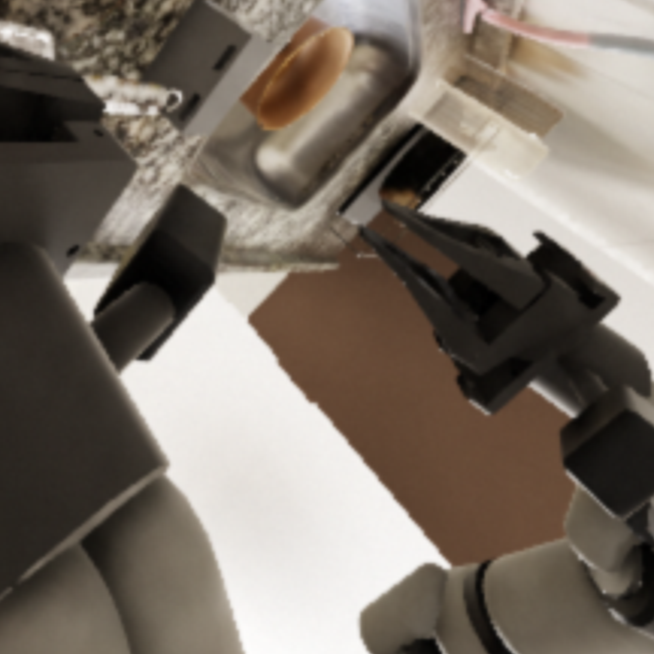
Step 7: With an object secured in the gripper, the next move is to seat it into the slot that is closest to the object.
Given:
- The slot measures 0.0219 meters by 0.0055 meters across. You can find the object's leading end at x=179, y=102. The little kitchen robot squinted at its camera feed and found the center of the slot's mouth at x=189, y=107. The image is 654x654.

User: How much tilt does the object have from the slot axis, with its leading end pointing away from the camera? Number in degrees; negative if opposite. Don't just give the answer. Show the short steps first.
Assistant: Leading end at x=179, y=102
50 mm back along its center line: x=131, y=96
If it were straight, that would be at x=134, y=95
The difference has a component of 3.0 px further from the camera
At about 1.42 px/mm, that's 3.0 / 1.42 = 2.1 mm
Its rear end leans asin(2.1 / 50) = 2° that way, so its leading end points nearer to the camera
Answer: -2

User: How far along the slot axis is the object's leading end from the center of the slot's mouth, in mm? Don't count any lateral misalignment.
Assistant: Hard to tell at this size: probably 0 to 36 mm. A closer look would help.
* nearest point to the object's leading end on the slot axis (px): x=178, y=105
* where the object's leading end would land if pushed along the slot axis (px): x=190, y=103
